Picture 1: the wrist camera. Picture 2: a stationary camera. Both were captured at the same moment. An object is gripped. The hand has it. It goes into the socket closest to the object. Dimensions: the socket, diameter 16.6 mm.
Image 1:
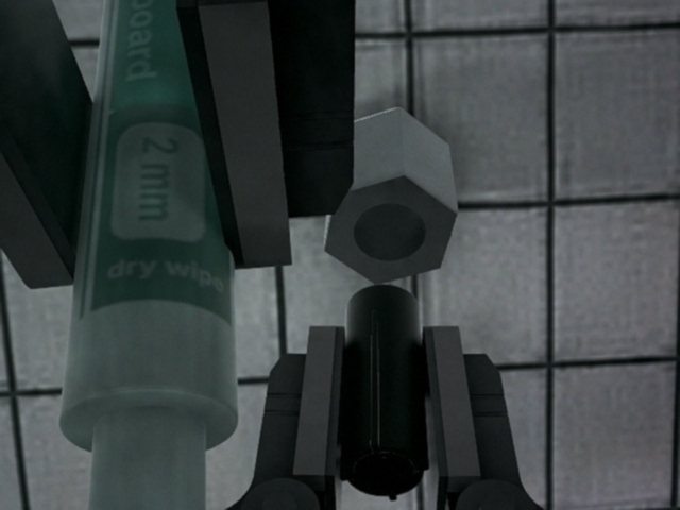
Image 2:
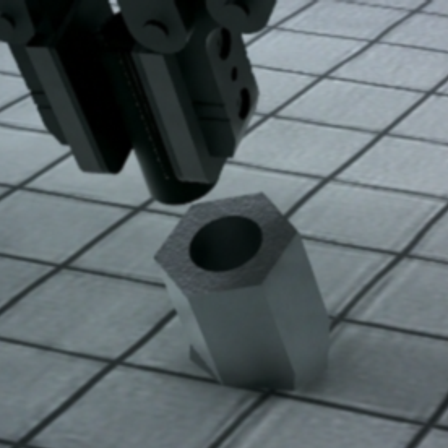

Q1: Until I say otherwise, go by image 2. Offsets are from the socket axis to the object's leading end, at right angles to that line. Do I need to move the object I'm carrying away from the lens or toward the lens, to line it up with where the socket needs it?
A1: I need to move it away from the lens.
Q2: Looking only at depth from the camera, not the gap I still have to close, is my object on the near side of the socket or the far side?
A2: It's on the near side.
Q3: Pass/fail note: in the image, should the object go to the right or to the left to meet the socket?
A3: To the right
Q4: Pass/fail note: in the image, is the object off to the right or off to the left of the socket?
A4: Off to the left
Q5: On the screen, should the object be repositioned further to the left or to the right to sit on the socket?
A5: It should be repositioned further to the right.
